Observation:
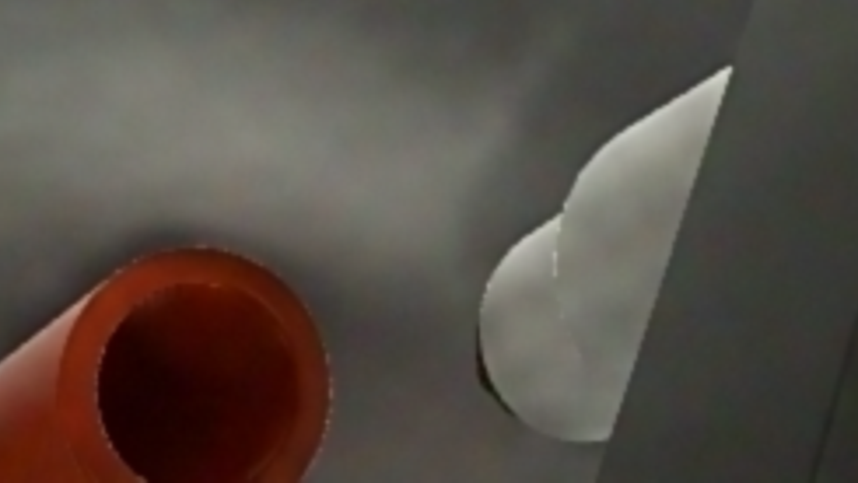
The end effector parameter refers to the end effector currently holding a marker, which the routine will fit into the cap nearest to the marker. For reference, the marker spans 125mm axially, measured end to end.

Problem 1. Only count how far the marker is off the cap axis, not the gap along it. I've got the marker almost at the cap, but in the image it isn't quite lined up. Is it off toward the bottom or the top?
bottom
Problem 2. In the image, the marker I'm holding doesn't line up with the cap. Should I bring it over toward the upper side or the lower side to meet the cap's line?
upper
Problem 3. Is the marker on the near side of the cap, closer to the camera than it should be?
No
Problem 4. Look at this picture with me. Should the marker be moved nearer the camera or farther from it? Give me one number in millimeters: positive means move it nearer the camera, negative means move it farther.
+5 mm
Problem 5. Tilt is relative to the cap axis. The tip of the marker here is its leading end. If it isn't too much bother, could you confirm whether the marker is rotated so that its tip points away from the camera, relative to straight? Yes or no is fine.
Yes
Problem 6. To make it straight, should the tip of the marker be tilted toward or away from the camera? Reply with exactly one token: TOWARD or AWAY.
TOWARD
